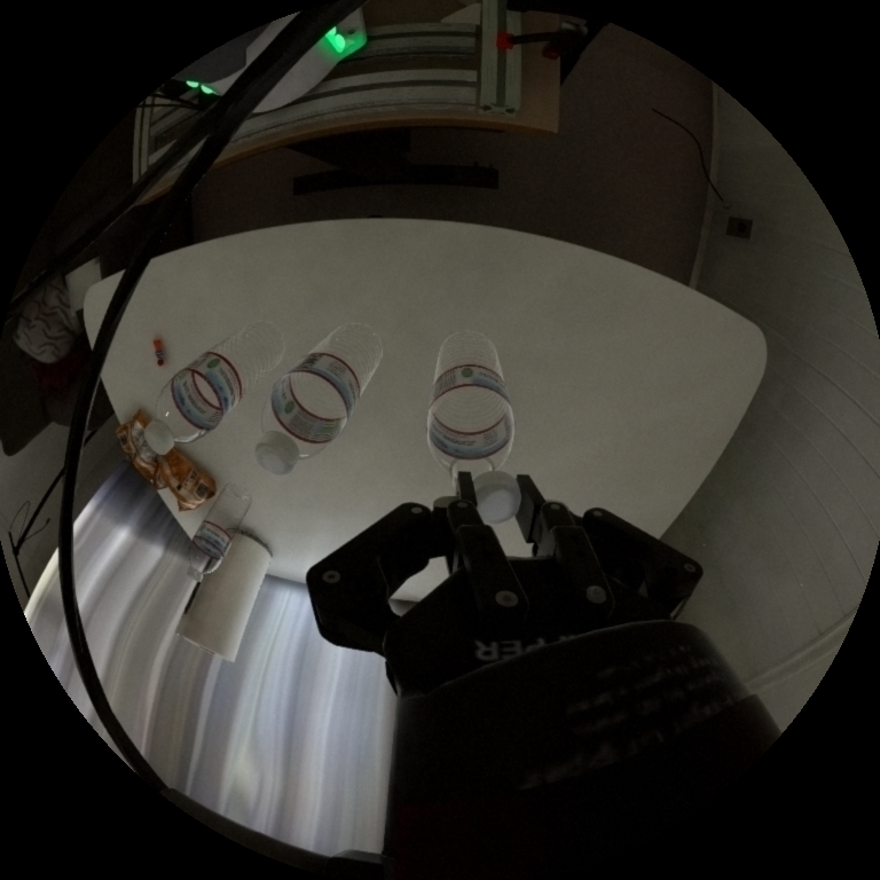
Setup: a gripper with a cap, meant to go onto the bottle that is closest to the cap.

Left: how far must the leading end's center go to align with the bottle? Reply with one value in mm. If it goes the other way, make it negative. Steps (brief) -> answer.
Leading end at [493, 492], bottle at [472, 483]
Gap along the axis ≈ 10.8 mm
Pushed straight on, it lands at [491, 478]
Its miss has a component of 19.5 px right
Scale that way ≈ 1.75 px/mm
Offset = 19.5 / 1.75 = 11.1 mm
Final answer: +11.1
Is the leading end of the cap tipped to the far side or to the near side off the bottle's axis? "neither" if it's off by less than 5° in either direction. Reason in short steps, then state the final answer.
If it were straight, the cap would be seen about 48° from end-on
It's seen about 36° from end-on
Its tail end leans 48 - 36 = 12° to the near side, so its leading end points to the far side
Final answer: Far side
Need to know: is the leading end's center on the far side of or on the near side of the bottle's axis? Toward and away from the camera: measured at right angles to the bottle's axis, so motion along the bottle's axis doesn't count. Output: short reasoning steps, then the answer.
Leading end at [493, 492], bottle at [472, 483]
Gap along the axis ≈ 10.8 mm
Pushed straight on, it lands at [491, 478]
Its miss has a component of 3.0 px to the near side
Scale that way ≈ 1.23 px/mm
Offset = 3.0 / 1.23 = 2.4 mm
Final answer: Near side
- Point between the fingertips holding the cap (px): [491, 488]
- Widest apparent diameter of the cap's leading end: 52 px
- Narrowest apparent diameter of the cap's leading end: 42 px
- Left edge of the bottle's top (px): [452, 484]
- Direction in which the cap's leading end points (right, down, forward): [0.03, -0.43, 0.90]
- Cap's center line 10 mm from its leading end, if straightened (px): [494, 506]
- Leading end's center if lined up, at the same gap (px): [473, 497]
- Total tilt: 12°
